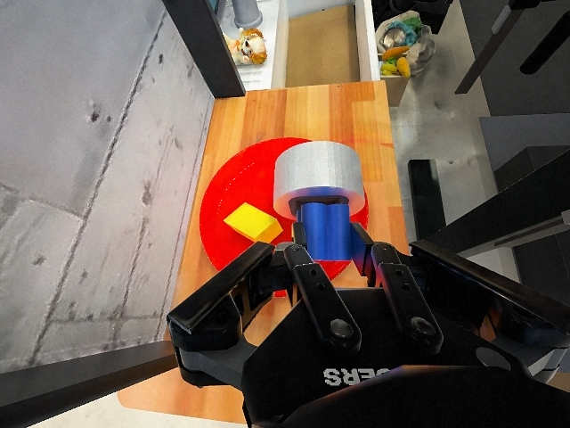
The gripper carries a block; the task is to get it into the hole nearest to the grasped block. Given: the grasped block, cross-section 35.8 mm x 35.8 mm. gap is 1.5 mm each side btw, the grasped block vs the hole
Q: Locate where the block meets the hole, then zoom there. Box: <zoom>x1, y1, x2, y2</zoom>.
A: <zoom>280, 160, 400, 280</zoom>
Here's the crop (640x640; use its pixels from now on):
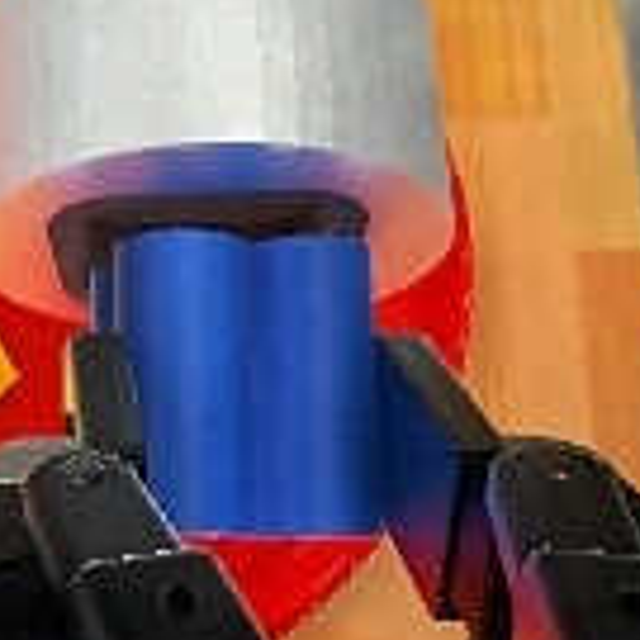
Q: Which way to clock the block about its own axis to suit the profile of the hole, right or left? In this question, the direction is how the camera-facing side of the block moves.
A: Left
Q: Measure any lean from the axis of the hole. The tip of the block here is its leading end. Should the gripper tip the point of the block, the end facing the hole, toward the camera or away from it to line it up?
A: Away from it
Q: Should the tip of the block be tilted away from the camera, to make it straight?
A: Yes
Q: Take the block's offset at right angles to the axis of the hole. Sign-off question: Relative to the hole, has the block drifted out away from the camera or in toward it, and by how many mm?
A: In toward the camera, 9.1 mm
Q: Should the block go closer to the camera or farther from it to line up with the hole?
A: Farther
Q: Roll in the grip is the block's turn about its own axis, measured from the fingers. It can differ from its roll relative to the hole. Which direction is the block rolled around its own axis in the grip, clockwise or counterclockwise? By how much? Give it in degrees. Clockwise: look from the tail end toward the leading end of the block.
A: Clockwise, 8°
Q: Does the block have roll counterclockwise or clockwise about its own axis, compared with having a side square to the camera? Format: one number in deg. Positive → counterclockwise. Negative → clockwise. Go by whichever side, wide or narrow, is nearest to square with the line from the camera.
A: -17
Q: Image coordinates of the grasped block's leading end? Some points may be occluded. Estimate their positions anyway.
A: [224, 262]
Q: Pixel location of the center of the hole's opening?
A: [204, 256]
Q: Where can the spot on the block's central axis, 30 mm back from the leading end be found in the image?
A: [228, 471]
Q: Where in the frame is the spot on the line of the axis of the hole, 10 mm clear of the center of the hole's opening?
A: [206, 318]
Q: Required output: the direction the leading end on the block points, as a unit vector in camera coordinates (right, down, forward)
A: [0.01, -0.98, 0.20]
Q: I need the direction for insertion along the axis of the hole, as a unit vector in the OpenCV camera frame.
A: [0.02, -0.93, 0.36]
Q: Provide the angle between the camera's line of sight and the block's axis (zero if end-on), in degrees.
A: 77°
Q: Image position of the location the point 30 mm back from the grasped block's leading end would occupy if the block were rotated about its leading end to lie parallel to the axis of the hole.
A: [232, 465]
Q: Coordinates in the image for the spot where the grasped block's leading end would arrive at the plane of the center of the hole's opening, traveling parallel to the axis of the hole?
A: [222, 232]
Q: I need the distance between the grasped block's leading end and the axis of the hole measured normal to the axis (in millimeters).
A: 9.5 mm
